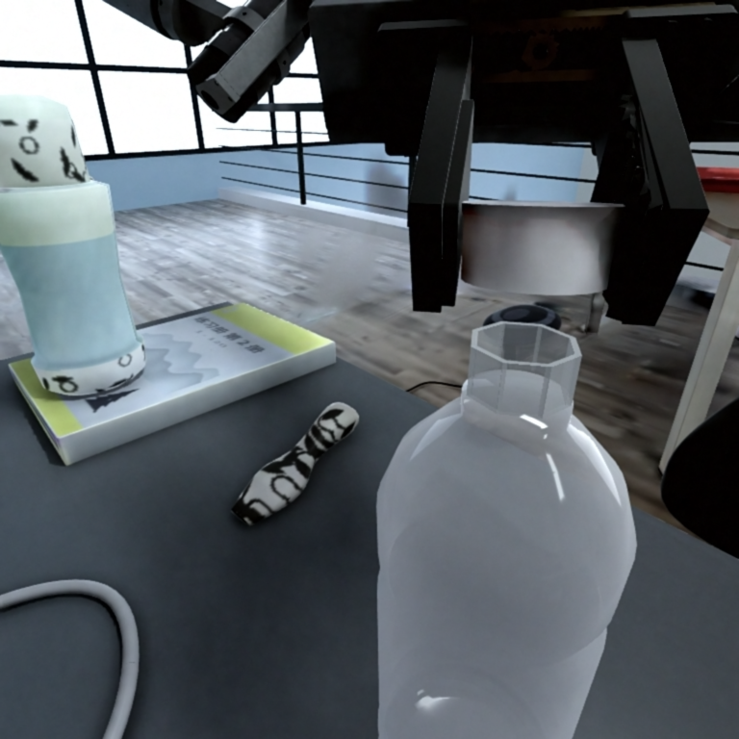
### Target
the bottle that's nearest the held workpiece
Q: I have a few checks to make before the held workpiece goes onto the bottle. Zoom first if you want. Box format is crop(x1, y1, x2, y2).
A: crop(390, 170, 680, 460)
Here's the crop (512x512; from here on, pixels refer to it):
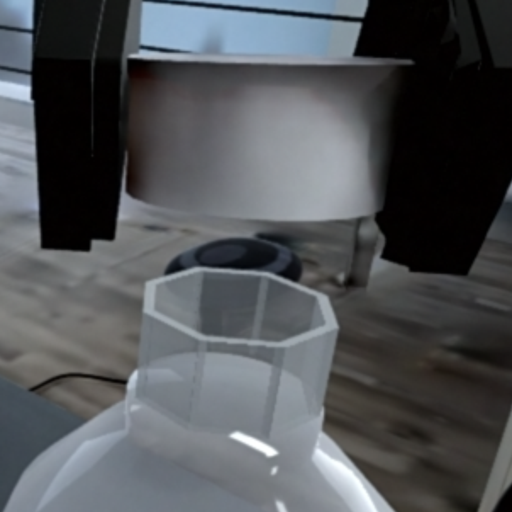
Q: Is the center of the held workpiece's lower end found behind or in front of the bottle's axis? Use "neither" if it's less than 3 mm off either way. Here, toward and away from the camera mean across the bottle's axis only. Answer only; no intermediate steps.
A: neither
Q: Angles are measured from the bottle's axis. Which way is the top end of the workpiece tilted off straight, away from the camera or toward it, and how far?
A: Away from the camera, 7 degrees
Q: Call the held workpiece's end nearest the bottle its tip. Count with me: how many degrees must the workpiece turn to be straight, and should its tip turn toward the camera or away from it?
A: 7 degrees, away from the camera.
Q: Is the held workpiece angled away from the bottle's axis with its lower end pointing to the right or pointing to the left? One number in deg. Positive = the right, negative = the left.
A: 1
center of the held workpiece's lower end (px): (249, 195)
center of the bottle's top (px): (236, 303)
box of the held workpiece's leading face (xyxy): [124, 175, 384, 220]
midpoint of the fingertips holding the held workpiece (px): (261, 168)
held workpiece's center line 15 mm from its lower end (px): (264, 71)
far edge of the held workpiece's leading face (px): (252, 176)
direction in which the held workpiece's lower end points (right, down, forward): [-0.01, 0.94, 0.35]
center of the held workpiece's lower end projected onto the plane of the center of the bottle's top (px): (233, 303)
